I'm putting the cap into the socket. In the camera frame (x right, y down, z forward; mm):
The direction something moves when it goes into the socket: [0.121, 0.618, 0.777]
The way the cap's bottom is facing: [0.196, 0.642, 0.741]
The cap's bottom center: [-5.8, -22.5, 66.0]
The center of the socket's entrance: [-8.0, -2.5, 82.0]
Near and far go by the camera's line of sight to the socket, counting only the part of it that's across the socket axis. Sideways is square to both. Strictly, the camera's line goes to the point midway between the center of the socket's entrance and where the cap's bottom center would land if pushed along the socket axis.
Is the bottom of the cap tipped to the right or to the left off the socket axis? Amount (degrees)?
4° right

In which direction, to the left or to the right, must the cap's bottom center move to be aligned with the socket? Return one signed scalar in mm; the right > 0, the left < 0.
-6.3

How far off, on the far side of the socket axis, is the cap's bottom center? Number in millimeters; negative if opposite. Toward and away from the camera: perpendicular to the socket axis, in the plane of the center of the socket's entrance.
4.4

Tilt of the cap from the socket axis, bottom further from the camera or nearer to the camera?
Nearer
